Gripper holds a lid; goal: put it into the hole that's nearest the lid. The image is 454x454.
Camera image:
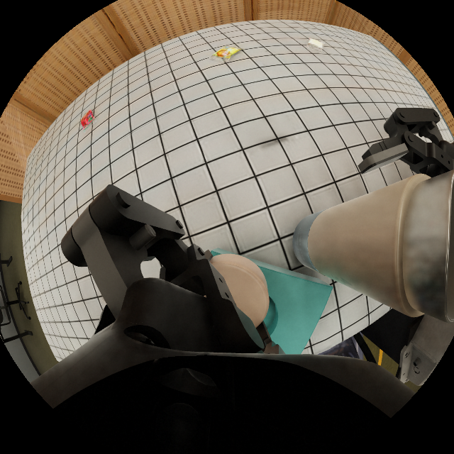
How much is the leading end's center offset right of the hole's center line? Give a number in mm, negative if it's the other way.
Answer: -15.6
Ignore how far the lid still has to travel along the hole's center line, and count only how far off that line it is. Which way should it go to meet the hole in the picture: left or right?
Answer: Right
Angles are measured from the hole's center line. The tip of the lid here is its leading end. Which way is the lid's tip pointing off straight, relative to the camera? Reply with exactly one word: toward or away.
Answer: toward
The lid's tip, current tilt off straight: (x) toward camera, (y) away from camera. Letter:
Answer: x
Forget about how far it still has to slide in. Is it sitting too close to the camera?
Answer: Yes
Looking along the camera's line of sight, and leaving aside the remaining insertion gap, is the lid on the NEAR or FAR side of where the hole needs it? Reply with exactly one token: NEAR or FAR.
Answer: NEAR
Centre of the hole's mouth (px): x=242, y=319
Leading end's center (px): x=229, y=289
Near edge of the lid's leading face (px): x=233, y=253
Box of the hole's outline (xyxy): [207, 286, 278, 347]
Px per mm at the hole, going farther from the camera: 0.9
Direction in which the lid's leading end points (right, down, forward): [0.15, -0.08, 0.99]
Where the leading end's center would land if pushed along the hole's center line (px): x=230, y=286
